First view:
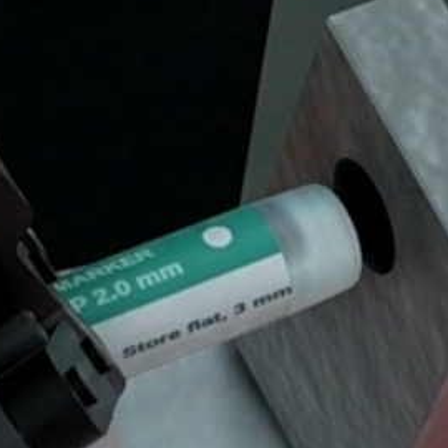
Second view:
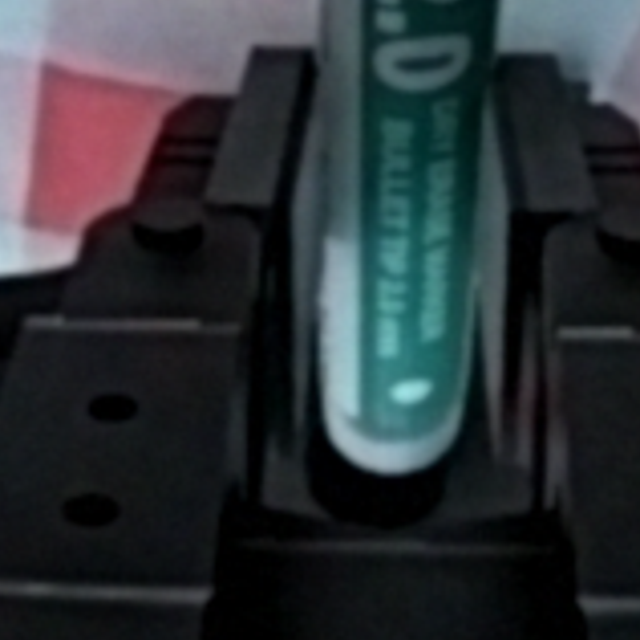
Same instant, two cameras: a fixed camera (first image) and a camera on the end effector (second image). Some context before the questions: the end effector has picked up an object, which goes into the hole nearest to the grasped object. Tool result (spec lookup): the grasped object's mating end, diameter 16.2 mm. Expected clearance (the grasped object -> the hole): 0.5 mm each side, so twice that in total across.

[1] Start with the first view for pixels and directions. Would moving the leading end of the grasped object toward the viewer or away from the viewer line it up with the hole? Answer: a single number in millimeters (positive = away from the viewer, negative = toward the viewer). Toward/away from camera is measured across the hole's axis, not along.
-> -4.9
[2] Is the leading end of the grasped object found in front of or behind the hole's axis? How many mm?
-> 4.9 mm behind
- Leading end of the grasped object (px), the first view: [338, 232]
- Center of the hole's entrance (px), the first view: [363, 216]
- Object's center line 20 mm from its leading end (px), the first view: [211, 282]
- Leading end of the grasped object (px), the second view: [392, 421]
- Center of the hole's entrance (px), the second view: [376, 465]
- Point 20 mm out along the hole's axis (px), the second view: [378, 373]
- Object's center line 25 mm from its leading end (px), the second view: [396, 297]
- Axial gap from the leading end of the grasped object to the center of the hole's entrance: 2.4 mm
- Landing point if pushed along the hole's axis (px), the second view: [391, 431]
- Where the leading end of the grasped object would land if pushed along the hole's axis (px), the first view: [353, 226]
